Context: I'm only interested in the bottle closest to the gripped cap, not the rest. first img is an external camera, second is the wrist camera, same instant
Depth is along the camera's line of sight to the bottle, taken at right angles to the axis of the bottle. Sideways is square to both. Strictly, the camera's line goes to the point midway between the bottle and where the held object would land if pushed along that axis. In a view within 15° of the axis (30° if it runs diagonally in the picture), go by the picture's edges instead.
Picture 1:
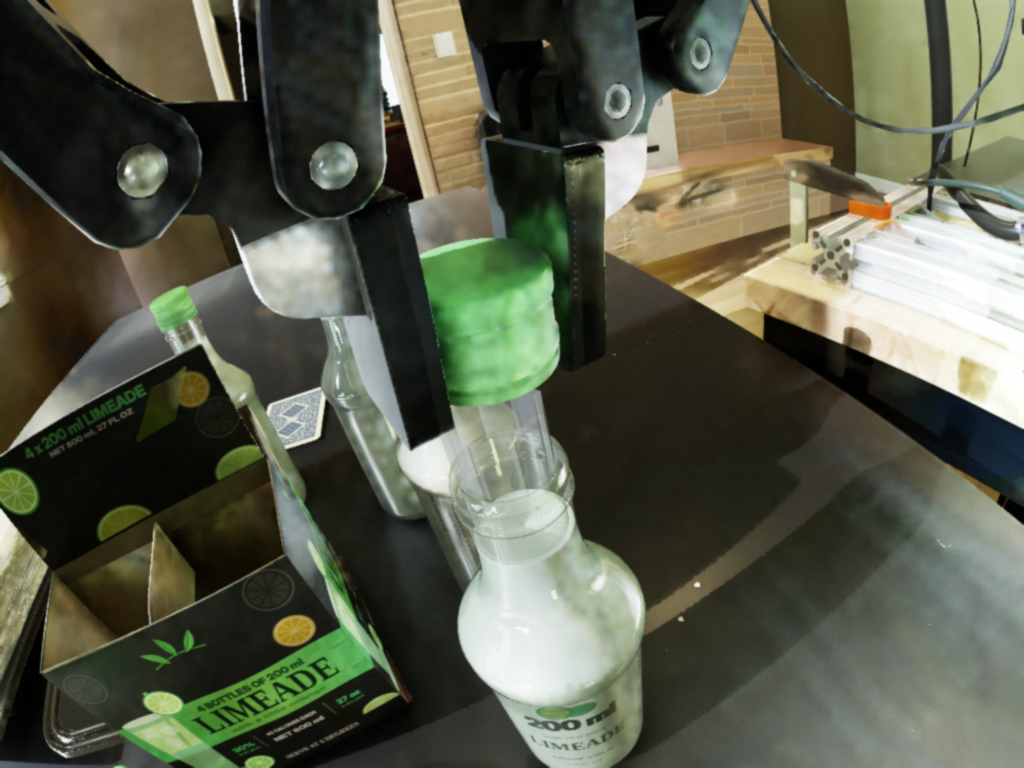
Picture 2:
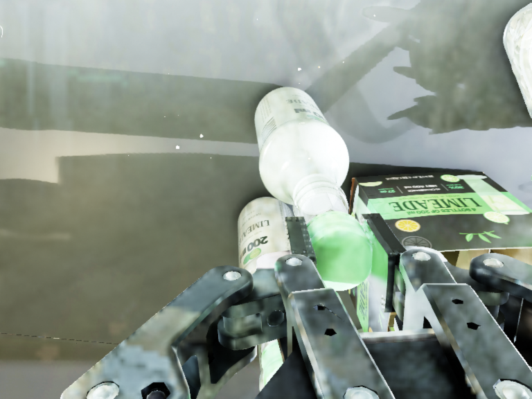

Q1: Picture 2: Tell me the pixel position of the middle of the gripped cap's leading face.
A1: (331, 239)

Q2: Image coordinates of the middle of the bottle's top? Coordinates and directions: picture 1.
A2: (490, 412)

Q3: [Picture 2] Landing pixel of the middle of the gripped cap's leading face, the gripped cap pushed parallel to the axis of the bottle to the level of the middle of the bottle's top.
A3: (326, 225)

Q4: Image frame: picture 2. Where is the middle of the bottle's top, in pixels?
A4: (328, 228)

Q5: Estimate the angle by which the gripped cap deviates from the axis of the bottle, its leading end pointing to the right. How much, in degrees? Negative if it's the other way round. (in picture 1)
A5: -3.7

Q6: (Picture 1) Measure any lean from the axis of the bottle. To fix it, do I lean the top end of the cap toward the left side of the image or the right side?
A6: Left side

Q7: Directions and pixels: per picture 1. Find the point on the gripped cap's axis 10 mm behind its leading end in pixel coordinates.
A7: (475, 308)

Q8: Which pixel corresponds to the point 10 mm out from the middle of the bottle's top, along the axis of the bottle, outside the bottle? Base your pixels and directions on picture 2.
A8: (333, 241)

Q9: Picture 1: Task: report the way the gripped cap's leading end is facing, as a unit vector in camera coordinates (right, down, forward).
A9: [0.13, 0.80, 0.58]

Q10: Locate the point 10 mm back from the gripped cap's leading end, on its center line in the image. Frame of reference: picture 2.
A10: (336, 252)

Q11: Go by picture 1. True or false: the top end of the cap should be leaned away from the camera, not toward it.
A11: True

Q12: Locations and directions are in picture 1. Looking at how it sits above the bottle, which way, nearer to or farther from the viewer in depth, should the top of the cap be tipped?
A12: Away from the viewer

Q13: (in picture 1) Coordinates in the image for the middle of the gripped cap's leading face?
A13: (485, 360)

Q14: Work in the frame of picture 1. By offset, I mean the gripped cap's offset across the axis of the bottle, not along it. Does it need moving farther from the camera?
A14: Yes.

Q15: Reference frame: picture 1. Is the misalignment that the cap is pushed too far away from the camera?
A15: No

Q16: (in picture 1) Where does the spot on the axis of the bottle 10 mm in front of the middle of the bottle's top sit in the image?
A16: (477, 365)

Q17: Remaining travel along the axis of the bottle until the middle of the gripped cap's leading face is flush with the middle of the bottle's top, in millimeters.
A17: 11 mm

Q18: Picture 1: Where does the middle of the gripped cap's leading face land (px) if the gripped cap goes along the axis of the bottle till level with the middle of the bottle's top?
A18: (499, 413)

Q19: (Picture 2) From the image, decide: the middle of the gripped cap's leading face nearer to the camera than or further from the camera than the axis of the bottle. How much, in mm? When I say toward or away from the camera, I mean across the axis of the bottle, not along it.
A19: nearer, 2 mm

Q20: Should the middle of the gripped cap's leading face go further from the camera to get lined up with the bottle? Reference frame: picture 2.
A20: yes
